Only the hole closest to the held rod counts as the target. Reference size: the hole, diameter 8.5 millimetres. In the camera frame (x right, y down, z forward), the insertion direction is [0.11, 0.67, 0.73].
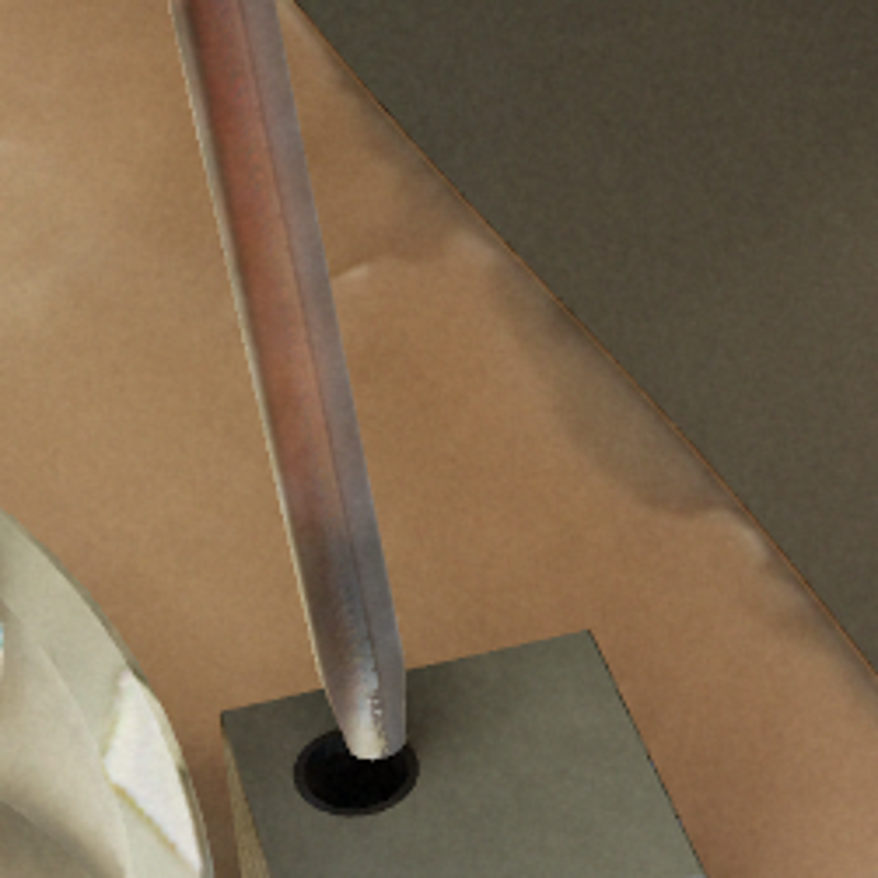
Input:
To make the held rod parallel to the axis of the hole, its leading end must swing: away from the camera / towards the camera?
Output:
Away
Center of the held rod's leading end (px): x=377, y=740
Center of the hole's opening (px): x=355, y=770
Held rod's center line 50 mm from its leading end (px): x=259, y=177
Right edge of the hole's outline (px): x=408, y=766
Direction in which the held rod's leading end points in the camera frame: [0.21, 0.75, 0.63]
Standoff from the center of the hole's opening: 2.4 mm
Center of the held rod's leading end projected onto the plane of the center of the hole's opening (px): x=378, y=761
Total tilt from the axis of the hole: 9°
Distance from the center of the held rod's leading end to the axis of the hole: 2.1 mm
